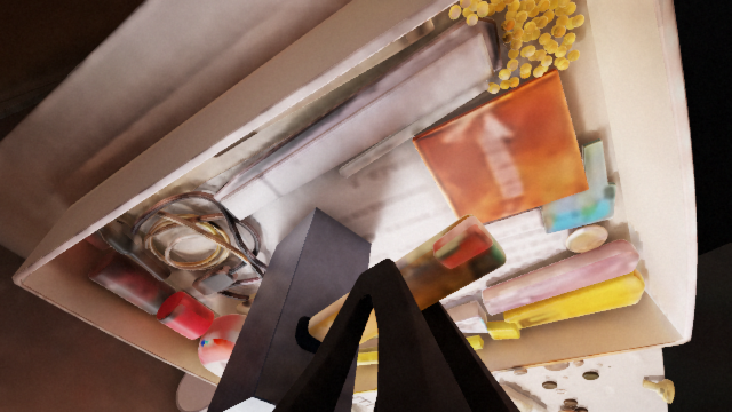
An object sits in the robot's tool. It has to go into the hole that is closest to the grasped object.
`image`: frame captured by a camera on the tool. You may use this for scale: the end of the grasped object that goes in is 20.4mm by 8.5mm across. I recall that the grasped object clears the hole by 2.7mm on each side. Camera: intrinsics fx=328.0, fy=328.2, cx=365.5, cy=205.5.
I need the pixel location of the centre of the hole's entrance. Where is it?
(321, 340)
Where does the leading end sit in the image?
(324, 338)
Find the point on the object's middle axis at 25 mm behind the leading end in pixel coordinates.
(368, 311)
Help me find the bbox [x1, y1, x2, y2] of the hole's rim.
[295, 316, 346, 363]
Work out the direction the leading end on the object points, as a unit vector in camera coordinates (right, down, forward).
[-0.71, 0.57, 0.42]
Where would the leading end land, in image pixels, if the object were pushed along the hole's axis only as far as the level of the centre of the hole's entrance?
(313, 344)
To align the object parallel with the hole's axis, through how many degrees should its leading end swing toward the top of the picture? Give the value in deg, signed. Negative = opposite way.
1
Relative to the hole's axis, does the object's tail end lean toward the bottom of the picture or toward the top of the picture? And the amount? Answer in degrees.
1° up
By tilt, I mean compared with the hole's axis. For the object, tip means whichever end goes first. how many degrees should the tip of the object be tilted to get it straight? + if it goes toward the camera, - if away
-8°
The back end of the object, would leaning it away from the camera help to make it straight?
No
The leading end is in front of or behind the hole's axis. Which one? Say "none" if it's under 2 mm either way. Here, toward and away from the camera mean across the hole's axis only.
In front
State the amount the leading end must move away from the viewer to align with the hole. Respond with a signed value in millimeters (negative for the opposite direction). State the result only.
5
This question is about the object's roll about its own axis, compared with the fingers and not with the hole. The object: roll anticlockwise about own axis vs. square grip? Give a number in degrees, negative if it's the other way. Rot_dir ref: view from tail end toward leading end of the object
-2
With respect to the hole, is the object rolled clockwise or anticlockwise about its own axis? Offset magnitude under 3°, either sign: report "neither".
neither
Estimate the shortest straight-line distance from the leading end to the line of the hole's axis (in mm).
5
